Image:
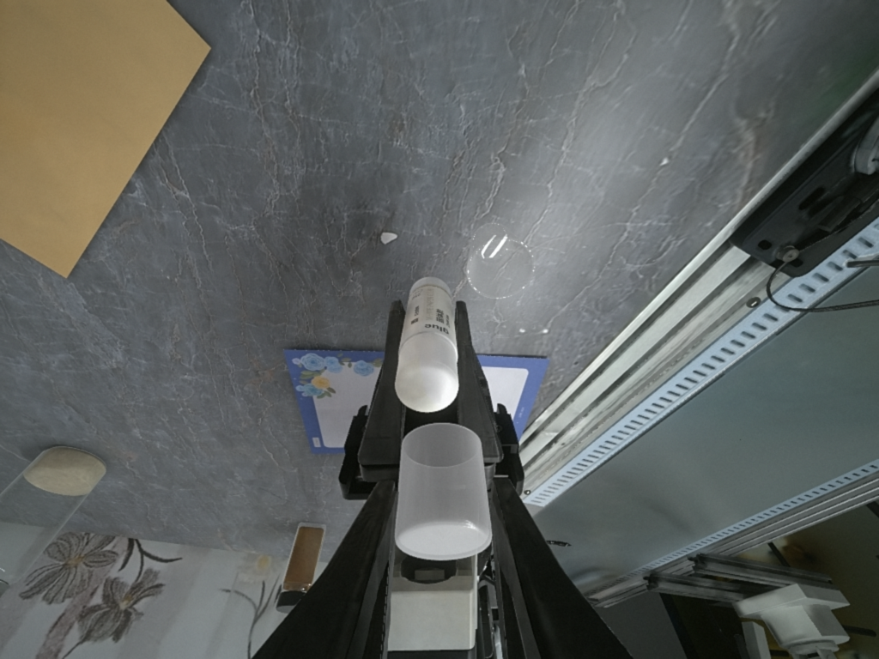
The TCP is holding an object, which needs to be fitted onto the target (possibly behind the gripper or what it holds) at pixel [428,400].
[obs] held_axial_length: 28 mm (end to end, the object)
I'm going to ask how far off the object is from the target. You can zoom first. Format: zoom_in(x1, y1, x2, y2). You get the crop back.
zoom_in(270, 320, 540, 590)
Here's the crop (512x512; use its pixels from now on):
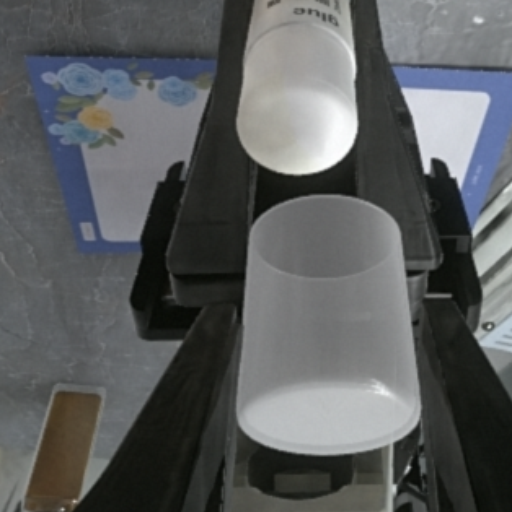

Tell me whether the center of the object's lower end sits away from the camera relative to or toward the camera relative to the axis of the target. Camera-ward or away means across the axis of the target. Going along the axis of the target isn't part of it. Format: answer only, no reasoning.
Away

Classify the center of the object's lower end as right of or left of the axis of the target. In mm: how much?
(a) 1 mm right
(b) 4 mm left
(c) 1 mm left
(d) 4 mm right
d
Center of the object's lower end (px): (325, 240)
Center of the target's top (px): (299, 151)
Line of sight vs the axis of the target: 50 deg
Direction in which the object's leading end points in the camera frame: [-0.01, -0.62, 0.78]
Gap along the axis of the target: 18 mm
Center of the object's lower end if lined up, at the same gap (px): (298, 235)
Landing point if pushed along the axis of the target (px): (322, 156)
